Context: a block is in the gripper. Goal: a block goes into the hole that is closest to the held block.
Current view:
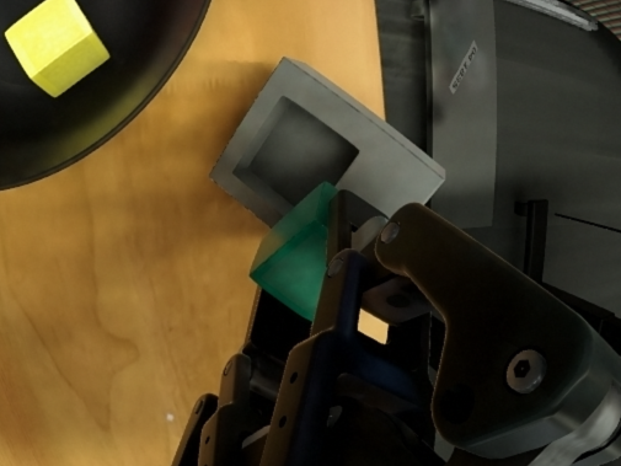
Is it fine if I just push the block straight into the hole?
No. Swing the block's rear end 11° left and 16° toward the top of the picture, pivoting on its leading end. Twist it 11° counterclockwise, as seen from its rear end. Shift the block 15 mm left and 26 mm toward the top of the picture. Then push it straight in.
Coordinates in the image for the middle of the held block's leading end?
(326, 237)
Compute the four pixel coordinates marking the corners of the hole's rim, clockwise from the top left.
(283, 92), (362, 151), (301, 231), (231, 173)
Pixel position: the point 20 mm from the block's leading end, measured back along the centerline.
(321, 270)
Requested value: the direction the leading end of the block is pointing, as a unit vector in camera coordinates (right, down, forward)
[0.11, -0.56, 0.82]
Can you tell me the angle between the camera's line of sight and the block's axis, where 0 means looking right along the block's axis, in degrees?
33°
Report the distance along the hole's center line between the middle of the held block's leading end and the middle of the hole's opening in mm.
7 mm
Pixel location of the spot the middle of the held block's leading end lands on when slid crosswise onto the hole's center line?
(286, 164)
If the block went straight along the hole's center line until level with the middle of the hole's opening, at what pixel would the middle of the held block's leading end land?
(330, 232)
